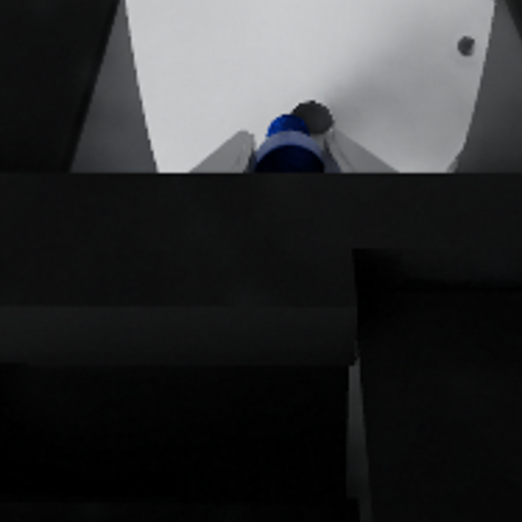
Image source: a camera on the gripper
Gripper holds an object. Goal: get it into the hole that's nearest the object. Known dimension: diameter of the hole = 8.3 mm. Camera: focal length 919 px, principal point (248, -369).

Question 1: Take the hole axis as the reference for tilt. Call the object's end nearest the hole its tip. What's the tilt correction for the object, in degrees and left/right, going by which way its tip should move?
5° right
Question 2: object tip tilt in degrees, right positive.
-5
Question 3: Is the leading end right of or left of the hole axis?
Left
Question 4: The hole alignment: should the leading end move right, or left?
Right
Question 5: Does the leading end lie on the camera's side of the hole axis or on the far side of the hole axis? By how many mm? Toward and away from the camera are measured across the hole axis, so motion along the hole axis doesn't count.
Far side, 1.2 mm
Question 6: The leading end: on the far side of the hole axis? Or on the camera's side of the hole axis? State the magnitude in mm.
Far side, 1.2 mm
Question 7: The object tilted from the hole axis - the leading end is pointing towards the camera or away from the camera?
Away
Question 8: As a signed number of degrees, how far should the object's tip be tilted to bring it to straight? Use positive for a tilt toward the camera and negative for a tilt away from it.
+4°
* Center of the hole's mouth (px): (311, 126)
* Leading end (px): (288, 137)
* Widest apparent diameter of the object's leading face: 49 px
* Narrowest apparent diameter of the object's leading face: 44 px
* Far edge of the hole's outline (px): (306, 151)
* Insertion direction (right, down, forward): [0.13, 0.20, 0.97]
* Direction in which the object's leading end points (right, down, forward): [0.03, 0.25, 0.97]
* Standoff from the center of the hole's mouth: 5.3 mm
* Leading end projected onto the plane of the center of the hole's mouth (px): (290, 127)
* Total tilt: 6°
